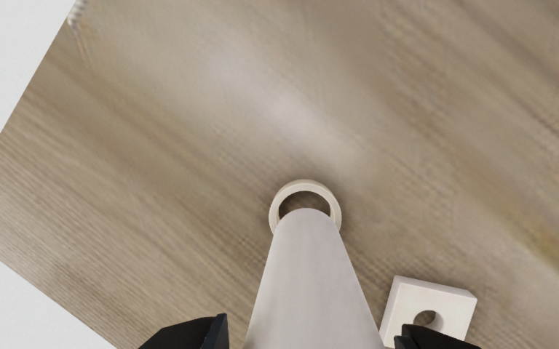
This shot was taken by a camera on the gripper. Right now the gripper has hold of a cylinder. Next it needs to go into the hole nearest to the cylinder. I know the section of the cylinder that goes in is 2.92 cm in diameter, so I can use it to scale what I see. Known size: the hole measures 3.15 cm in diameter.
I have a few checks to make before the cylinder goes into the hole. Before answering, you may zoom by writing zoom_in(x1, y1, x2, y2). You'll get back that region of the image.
zoom_in(140, 79, 410, 349)
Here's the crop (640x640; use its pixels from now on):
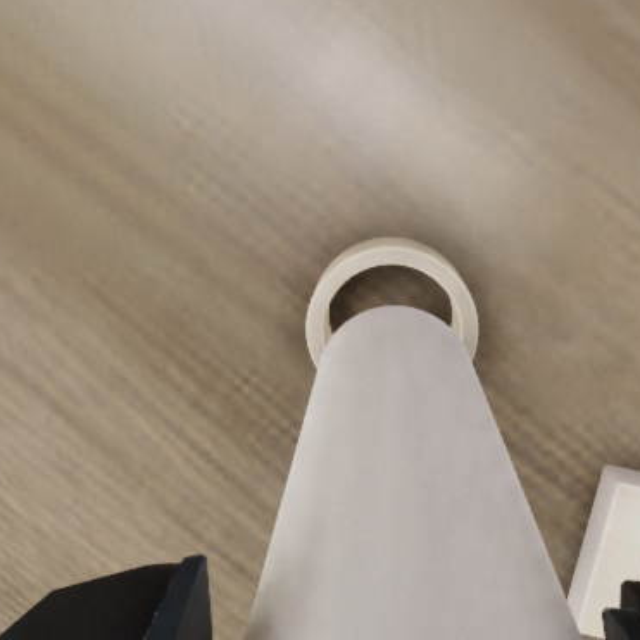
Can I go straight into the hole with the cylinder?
Yes. It's lined up and straight, so push it straight in.
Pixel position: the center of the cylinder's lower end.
[395, 380]
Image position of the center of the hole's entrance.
[391, 332]
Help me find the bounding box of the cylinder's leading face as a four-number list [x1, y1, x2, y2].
[318, 305, 473, 452]
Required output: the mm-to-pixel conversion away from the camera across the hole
4.1
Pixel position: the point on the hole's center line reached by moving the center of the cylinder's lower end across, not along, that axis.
[395, 380]
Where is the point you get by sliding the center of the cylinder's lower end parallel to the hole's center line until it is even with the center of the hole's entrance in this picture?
[390, 332]
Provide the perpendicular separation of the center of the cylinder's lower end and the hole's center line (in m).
0.0001
